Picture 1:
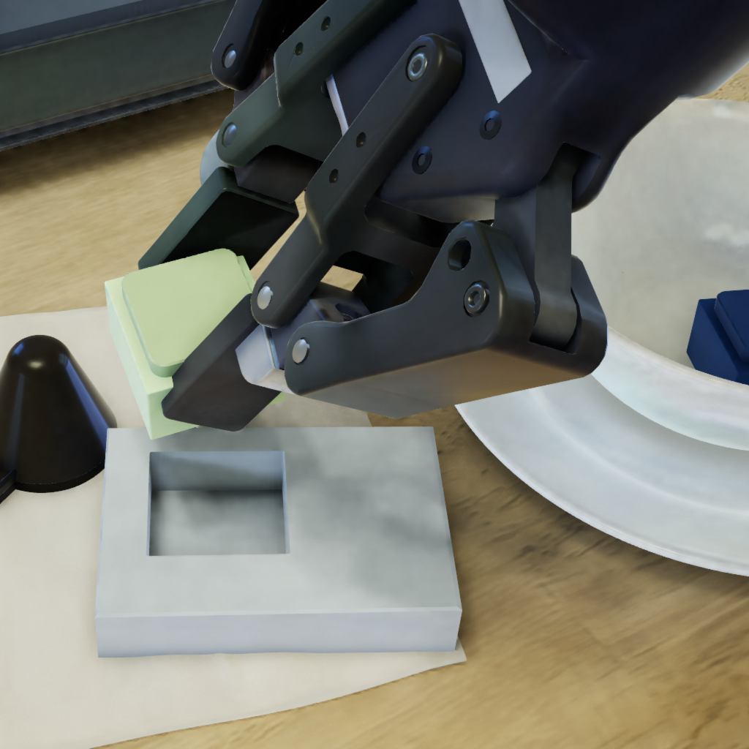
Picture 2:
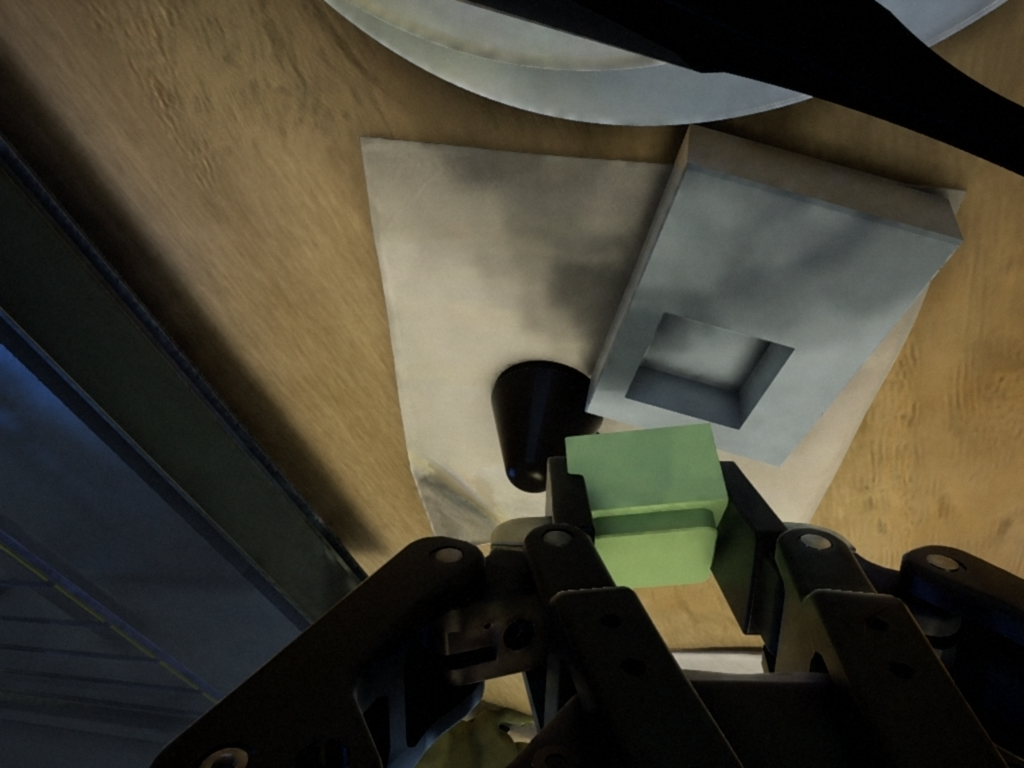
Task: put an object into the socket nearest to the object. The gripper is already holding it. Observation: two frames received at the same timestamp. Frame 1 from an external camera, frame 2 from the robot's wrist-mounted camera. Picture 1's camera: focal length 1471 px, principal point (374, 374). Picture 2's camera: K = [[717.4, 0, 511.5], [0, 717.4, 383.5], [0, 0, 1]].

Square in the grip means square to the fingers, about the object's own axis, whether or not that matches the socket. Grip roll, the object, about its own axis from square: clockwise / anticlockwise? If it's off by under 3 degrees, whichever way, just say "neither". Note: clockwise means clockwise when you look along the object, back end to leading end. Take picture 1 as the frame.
Anticlockwise

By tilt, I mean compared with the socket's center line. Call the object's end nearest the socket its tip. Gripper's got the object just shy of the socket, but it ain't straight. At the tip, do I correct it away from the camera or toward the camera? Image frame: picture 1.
Toward

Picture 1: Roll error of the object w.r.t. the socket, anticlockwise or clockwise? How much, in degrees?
18 degrees anticlockwise

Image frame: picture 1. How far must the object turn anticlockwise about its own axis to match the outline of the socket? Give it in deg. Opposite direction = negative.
-18

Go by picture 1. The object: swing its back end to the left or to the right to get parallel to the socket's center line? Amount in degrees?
1 degree right

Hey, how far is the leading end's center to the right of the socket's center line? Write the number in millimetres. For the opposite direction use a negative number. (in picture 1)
-5.1

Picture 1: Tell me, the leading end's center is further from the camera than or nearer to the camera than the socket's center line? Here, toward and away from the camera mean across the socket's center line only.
Further

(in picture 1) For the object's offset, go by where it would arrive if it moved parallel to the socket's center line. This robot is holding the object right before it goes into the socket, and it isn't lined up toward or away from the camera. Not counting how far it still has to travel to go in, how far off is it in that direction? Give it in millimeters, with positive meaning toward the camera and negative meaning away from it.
-13.5 mm
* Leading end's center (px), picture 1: (196, 365)
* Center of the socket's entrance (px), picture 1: (217, 501)
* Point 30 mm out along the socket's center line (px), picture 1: (218, 413)
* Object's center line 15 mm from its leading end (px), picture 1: (194, 328)
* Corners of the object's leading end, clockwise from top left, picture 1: (109, 330), (238, 295), (284, 400), (150, 440)
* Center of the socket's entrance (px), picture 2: (704, 374)
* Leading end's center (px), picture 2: (637, 468)
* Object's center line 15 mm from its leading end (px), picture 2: (646, 525)
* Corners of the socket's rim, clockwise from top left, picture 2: (664, 311), (795, 348), (738, 430), (624, 397)
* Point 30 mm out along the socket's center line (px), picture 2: (700, 465)
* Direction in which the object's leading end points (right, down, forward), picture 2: [-0.02, -0.77, 0.64]
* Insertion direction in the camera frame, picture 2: [0.21, -0.71, 0.67]
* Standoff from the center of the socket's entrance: 32.2 mm
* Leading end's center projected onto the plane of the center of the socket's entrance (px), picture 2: (648, 373)
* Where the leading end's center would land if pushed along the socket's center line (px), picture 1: (197, 460)

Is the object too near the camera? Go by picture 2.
No

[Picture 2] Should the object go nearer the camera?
Yes

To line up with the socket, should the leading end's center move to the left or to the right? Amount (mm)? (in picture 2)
14.4 mm right

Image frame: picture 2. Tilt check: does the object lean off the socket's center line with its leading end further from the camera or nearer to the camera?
Nearer

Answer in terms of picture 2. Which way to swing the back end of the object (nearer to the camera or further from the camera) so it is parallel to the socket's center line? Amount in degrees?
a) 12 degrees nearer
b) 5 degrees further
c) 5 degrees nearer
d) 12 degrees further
c
